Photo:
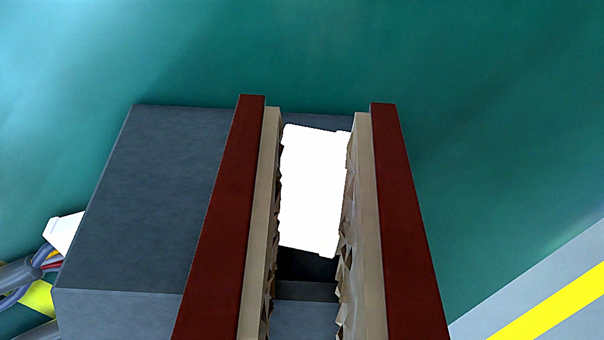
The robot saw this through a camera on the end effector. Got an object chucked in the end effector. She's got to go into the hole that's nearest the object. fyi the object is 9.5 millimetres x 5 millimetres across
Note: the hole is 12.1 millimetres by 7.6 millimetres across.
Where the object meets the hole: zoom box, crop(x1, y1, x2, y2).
crop(170, 70, 440, 340)
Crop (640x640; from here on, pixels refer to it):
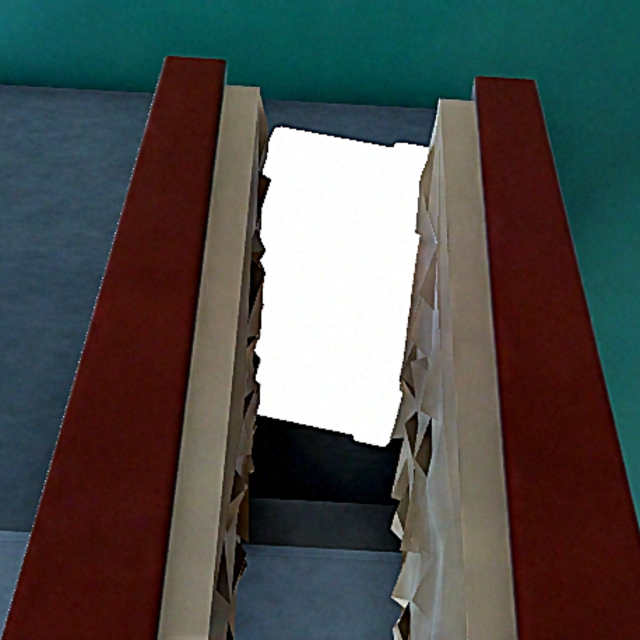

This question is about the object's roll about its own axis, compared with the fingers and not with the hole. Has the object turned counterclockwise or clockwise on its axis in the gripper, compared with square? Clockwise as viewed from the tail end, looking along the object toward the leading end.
clockwise

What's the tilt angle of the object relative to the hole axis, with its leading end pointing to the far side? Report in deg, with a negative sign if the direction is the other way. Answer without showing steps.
+4.4

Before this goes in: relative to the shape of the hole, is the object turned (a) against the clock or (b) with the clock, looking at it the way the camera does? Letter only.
b

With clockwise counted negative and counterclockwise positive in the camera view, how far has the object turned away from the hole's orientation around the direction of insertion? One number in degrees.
-11.2°

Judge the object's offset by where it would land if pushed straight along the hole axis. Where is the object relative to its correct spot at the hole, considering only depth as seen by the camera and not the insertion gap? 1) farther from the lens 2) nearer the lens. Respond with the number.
1

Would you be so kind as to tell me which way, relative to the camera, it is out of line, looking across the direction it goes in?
Away from the camera

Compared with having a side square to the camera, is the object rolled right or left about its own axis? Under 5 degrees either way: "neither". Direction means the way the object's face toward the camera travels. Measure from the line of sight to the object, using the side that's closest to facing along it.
left

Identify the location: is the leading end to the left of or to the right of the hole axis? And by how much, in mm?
right, 0.4 mm

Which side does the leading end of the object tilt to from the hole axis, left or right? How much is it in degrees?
left, 0.8 degrees

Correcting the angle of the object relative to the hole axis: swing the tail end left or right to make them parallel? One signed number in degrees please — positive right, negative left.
-0.8
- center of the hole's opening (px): [313, 456]
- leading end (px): [323, 406]
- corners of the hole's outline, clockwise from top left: [220, 410], [408, 420], [410, 506], [211, 495]
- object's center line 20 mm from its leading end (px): [345, 163]
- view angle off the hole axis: 46.2 degrees
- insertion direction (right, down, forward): [-0.05, 0.80, 0.59]
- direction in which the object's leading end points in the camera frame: [-0.06, 0.76, 0.65]

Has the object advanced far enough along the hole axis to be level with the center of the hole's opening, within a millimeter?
yes
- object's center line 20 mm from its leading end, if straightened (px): [341, 147]
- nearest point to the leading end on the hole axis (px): [313, 453]
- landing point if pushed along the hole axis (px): [323, 410]
